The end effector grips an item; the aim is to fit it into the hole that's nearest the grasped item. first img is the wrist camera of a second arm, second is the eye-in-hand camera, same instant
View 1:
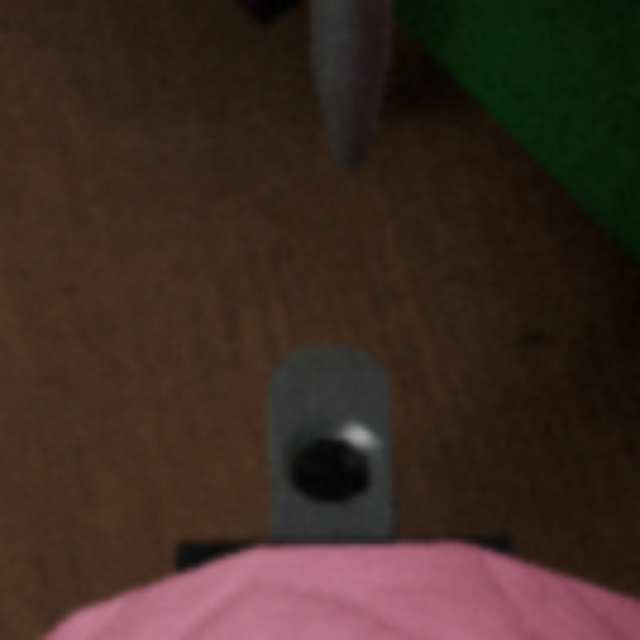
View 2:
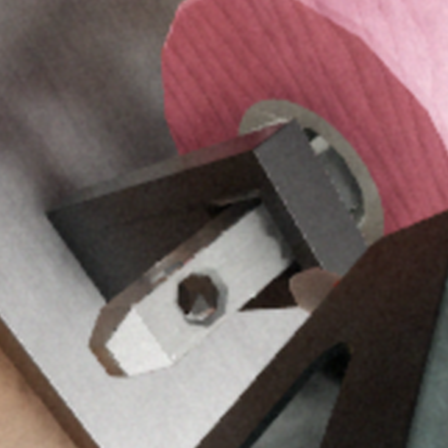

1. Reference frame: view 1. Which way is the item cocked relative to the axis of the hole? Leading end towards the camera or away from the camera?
towards
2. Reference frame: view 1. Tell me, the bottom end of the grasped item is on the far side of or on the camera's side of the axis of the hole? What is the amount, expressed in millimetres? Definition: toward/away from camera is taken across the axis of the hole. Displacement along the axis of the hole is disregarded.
0 mm
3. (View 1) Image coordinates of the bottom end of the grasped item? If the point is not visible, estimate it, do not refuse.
(350, 165)
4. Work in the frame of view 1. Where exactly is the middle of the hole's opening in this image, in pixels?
(332, 461)
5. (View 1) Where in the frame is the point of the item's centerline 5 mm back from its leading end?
(350, 79)
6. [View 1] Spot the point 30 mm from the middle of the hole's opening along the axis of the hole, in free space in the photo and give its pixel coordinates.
(346, 98)
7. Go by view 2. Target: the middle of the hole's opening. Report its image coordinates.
(201, 296)
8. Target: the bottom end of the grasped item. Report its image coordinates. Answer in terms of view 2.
(297, 283)
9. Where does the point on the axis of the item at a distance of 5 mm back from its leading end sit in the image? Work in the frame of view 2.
(312, 289)
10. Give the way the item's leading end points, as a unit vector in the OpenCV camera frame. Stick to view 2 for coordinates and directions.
[-0.41, -0.21, 0.89]
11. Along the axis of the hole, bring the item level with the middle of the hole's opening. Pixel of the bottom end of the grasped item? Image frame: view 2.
(199, 293)
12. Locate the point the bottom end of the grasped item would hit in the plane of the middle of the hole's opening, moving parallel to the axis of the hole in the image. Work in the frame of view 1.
(337, 461)
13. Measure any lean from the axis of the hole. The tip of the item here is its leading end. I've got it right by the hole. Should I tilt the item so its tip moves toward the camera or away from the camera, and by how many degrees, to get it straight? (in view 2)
Tip toward the camera, 15°
